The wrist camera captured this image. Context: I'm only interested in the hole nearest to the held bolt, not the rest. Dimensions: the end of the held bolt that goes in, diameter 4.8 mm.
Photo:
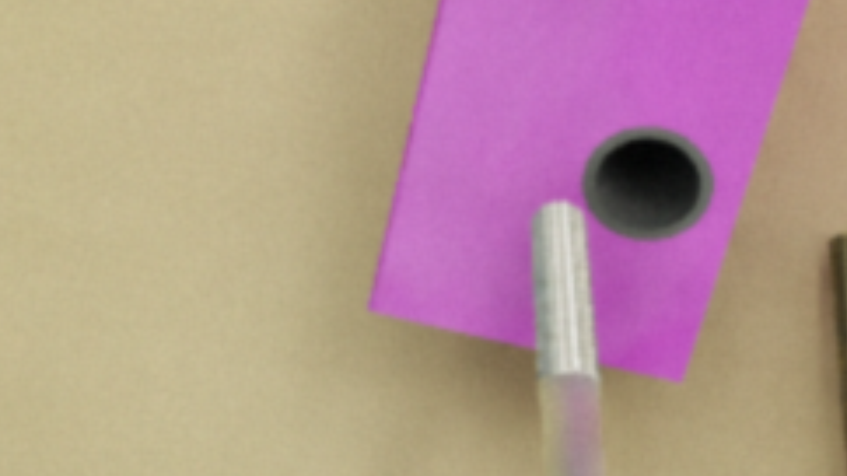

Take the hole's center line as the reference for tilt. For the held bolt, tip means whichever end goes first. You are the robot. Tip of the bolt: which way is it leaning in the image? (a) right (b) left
b

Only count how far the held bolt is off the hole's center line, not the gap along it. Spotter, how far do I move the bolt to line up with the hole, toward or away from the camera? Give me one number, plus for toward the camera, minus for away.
+3 mm

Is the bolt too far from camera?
Yes

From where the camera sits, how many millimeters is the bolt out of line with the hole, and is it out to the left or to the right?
8 mm, to the left

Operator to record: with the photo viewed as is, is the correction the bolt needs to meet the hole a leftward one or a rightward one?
Rightward

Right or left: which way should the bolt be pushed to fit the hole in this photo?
It should be pushed to the right.
